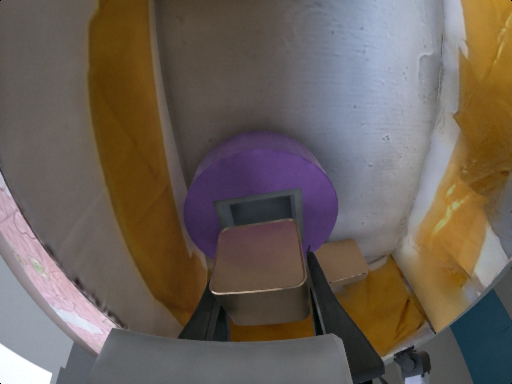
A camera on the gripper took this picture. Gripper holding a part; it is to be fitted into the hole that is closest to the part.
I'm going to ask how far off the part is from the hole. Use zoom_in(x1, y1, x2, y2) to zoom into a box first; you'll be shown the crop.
zoom_in(140, 170, 350, 380)
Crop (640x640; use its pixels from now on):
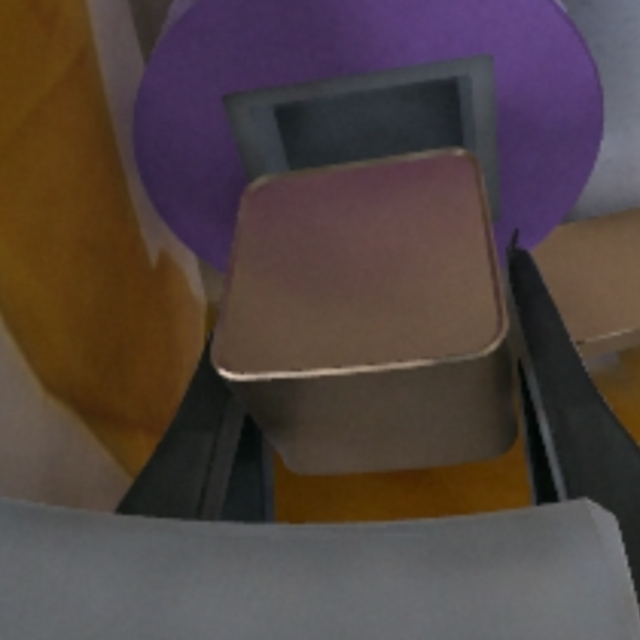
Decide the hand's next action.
Tilt the part's back end 4 deg right, pivoting on its leading end. Twist it 3 deg clockwise, as seen from its back end. Move the part 4.0 mm closer to the camera. Then push it straight in.
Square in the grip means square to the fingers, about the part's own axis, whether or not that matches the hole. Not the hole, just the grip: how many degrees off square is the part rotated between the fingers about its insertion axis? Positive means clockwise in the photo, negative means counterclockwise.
-4°
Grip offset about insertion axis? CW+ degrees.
-4°
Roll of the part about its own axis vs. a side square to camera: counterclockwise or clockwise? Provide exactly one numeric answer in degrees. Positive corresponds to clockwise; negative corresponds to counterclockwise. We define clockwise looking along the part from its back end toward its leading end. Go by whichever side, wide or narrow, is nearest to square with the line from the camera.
-11
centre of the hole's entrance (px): [372, 165]
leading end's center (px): [377, 227]
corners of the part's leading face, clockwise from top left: [253, 172], [466, 140], [484, 271], [306, 294]
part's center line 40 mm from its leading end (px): [378, 396]
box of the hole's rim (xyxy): [246, 73, 480, 240]
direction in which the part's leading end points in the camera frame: [0.02, -0.56, 0.83]
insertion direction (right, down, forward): [-0.04, -0.54, 0.84]
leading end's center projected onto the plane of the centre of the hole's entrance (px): [372, 178]
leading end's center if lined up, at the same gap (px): [377, 214]
